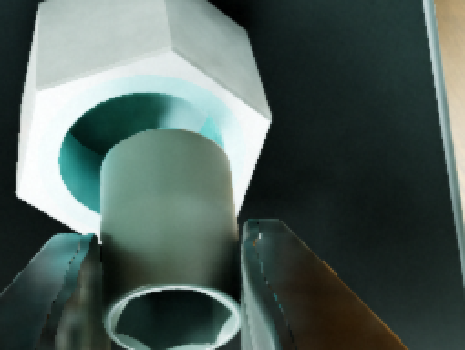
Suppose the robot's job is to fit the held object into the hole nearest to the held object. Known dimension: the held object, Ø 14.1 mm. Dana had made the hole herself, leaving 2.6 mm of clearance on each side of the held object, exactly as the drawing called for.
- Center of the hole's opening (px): (142, 159)
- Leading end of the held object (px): (165, 168)
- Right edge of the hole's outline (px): (225, 149)
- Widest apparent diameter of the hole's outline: 167 px
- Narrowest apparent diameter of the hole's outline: 128 px
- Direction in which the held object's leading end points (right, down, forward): [-0.03, -0.68, 0.73]
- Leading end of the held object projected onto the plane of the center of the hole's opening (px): (162, 139)

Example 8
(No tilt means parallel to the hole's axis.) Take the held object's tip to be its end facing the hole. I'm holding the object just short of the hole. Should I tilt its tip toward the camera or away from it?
Away from the camera.

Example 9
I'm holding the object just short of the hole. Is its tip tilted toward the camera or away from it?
Toward the camera.

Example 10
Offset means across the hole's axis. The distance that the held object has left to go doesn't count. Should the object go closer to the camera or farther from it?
Farther

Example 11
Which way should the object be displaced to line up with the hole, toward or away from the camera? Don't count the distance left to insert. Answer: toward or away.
away

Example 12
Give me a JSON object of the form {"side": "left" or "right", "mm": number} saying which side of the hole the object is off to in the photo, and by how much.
{"side": "right", "mm": 2}

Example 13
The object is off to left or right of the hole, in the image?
Right

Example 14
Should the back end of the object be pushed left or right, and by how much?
Right, 4°

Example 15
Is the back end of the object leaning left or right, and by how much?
Left, 4°
